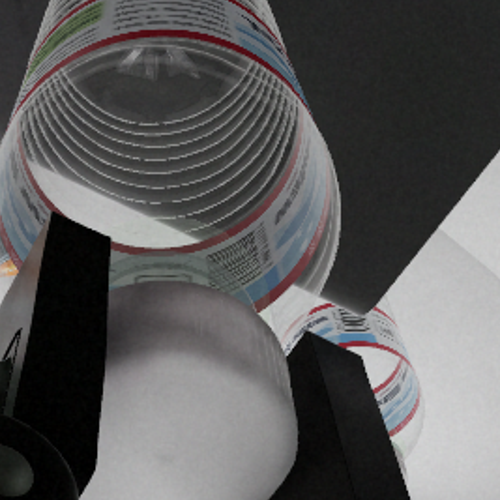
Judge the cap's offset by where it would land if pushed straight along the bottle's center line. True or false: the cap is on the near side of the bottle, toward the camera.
True
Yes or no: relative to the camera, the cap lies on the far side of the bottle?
No
